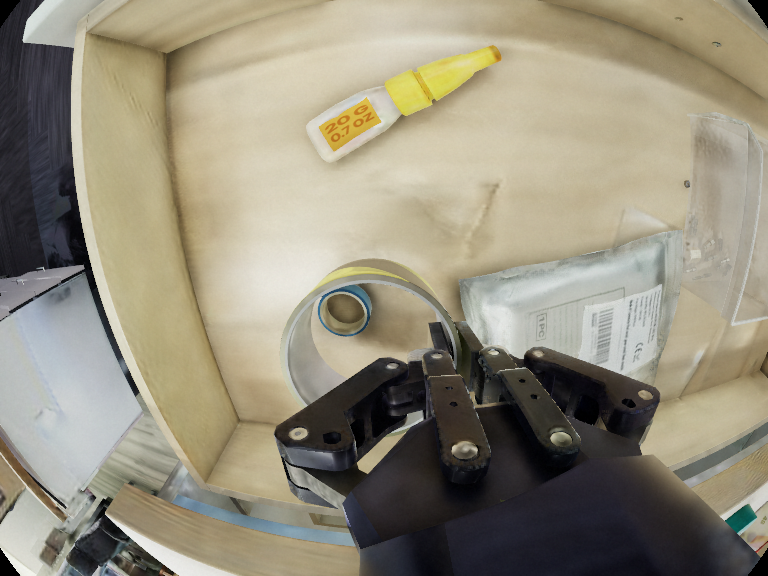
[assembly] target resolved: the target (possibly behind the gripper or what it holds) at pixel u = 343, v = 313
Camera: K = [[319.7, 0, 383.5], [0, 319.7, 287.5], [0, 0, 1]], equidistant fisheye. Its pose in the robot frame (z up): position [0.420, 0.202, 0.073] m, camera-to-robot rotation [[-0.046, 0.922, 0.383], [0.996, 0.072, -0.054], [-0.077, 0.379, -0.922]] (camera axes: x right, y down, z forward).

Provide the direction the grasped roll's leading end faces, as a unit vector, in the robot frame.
[0.18, -0.07, -0.98]

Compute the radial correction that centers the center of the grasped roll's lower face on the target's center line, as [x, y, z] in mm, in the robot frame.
[-3.3, -20.8, 0.0]

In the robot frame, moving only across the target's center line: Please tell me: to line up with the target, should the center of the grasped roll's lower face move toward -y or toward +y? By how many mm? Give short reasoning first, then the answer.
Move to the right ≈ -21.0 mm, along [0.26, 0.97, 0.00]
Move away from the viewer ≈ 2.1 mm, along [0.97, -0.26, 0.00]
y: -21.0 × 0.97 + 2.1 × -0.26 = -20.9 mm
=> 20.9 mm -y

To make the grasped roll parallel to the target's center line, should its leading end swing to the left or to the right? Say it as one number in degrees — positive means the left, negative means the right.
-1

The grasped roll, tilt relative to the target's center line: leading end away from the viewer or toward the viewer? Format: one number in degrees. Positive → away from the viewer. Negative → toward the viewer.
11

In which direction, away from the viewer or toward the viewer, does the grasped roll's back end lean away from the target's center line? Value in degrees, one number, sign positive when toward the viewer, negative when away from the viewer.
11
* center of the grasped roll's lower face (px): (373, 328)
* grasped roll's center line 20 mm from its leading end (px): (372, 340)
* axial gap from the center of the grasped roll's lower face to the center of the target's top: 9.9 mm
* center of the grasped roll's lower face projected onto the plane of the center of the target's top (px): (375, 320)
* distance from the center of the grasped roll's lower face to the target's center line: 21.1 mm
